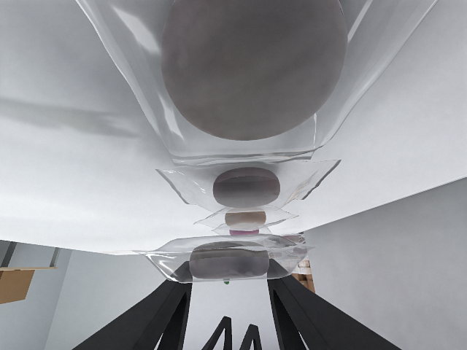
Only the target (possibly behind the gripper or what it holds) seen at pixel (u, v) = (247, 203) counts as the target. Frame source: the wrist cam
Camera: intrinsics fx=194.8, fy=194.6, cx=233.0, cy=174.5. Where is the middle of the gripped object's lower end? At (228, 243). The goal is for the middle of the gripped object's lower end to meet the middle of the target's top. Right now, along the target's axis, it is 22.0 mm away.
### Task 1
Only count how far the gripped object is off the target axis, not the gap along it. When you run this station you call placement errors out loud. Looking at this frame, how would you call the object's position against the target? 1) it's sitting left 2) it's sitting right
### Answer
1
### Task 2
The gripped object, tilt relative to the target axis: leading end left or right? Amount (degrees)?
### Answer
0 degrees
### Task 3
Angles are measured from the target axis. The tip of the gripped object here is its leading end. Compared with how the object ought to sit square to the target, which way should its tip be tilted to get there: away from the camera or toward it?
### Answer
Toward it
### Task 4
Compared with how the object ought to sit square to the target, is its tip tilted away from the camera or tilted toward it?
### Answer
Away from the camera
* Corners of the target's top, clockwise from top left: (200, 191), (298, 187), (279, 212), (213, 215)
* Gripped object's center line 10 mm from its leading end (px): (229, 262)
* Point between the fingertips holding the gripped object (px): (229, 269)
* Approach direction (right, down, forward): [-0.04, -0.91, 0.42]
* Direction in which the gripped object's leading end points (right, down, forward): [-0.04, -0.87, 0.48]
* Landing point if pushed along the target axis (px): (227, 204)
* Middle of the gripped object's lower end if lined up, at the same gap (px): (250, 242)
